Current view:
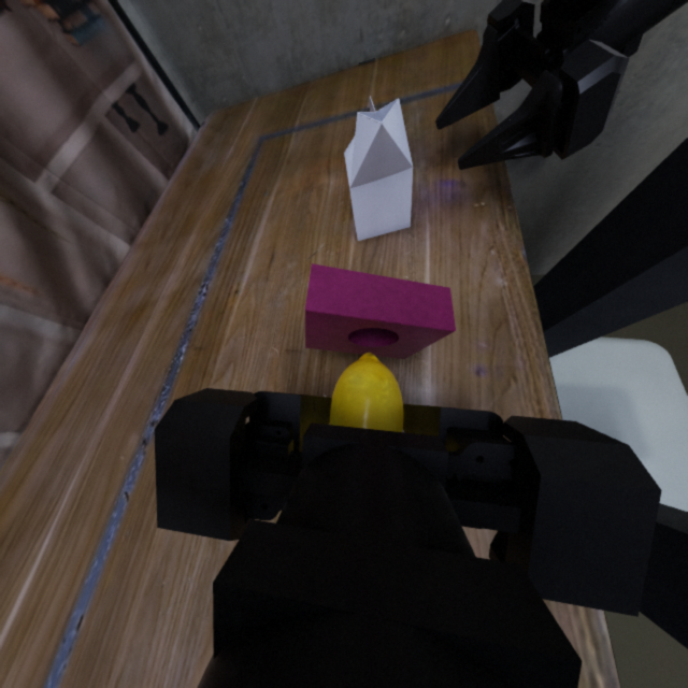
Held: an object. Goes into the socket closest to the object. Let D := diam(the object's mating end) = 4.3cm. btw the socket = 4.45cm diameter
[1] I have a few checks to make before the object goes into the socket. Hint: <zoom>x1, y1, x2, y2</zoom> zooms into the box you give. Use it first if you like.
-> <zoom>300, 320, 450, 470</zoom>
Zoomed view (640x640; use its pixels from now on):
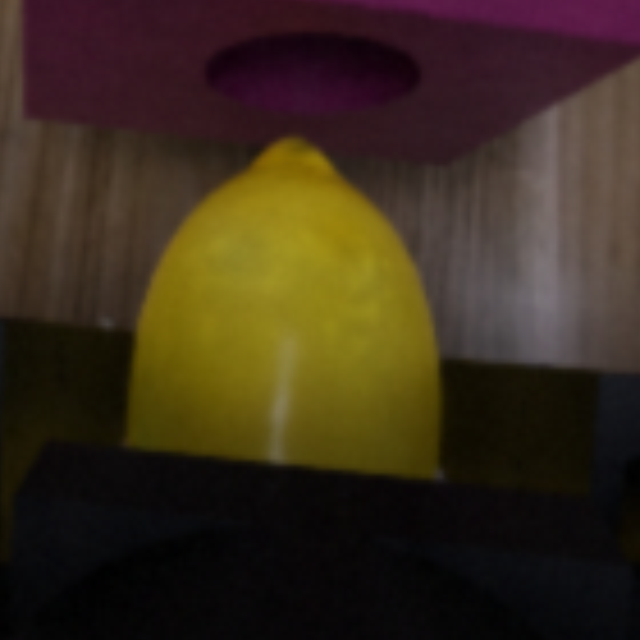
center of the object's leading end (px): [294, 137]
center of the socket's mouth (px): [310, 77]
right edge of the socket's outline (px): [421, 79]
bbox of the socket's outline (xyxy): [204, 32, 421, 113]
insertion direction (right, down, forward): [0.06, -0.94, 0.34]
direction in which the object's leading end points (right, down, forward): [0.08, -0.95, 0.31]
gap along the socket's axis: 12 mm
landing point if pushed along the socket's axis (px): [295, 84]
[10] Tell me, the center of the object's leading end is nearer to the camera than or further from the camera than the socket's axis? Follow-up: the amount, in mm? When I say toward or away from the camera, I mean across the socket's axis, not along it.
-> Can't tell exactly from this view: probably between 0 mm and 11 mm further. A closer look or another angle would help.
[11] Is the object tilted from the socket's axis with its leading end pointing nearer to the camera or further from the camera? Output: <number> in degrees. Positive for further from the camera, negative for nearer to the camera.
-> -2
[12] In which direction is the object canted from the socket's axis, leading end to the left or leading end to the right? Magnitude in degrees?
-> right, 1°
